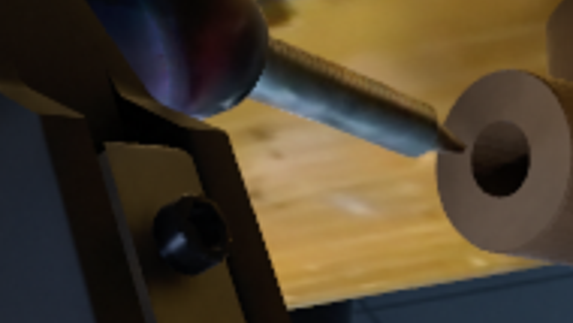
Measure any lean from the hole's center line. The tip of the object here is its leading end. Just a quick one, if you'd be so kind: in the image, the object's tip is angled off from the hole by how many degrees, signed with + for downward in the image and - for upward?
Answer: +6°
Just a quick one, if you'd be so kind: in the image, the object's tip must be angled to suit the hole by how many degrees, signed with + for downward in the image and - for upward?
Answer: -6°
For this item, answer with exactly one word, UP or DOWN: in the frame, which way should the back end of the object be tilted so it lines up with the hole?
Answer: DOWN
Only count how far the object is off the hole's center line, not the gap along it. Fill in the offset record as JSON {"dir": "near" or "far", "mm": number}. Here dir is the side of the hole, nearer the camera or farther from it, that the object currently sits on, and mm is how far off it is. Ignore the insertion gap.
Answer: {"dir": "far", "mm": 3.9}
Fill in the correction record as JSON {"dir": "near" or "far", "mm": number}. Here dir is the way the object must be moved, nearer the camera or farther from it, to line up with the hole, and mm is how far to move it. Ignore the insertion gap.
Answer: {"dir": "near", "mm": 3.9}
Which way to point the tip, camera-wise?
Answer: Toward the camera.
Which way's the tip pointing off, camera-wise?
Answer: Away from the camera.
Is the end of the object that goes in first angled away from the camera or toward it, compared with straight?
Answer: away
